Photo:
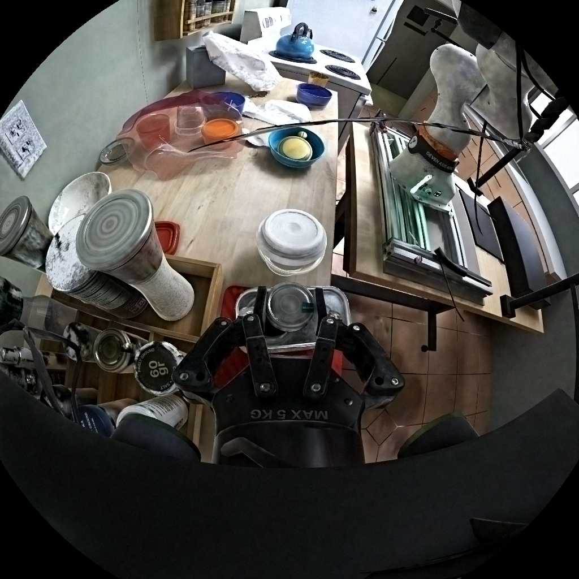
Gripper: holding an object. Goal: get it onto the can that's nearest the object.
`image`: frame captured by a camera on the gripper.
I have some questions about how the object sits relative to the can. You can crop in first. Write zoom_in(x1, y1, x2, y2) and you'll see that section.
zoom_in(230, 250, 350, 370)
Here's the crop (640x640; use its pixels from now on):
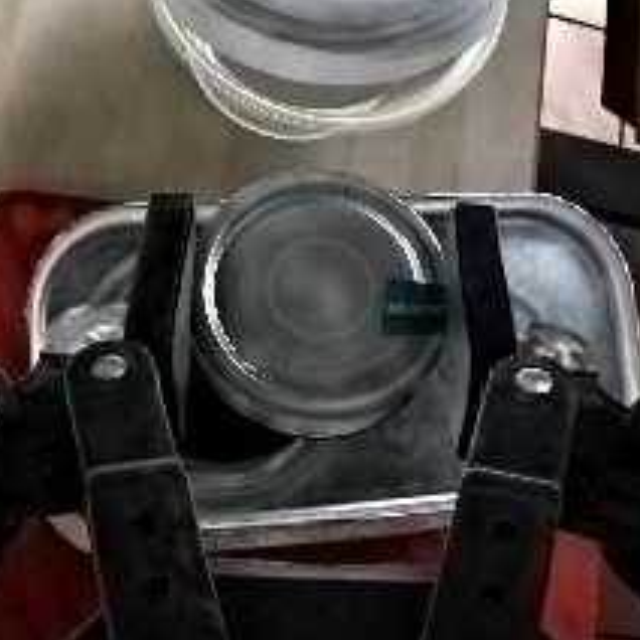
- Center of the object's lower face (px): (314, 316)
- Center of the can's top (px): (224, 351)
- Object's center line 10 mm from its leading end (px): (320, 294)
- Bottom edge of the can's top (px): (222, 465)
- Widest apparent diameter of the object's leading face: 255 px
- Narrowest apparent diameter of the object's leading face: 236 px
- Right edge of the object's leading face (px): (440, 317)
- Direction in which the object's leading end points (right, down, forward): [-0.09, 0.43, 0.90]

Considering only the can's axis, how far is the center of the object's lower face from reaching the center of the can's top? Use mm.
Can't tell exactly from nearly end-on: probably 0 to 22 mm. A side view would help.
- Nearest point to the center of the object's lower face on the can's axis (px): (228, 345)
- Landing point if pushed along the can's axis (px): (307, 324)

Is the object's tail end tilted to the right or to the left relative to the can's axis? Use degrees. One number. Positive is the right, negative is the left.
-7

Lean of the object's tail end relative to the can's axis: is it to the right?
No

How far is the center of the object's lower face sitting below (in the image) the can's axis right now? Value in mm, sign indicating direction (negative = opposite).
-5.5

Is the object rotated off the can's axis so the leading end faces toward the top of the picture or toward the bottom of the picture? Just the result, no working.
Down

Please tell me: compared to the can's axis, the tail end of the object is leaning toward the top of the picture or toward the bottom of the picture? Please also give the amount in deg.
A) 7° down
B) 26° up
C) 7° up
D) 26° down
C
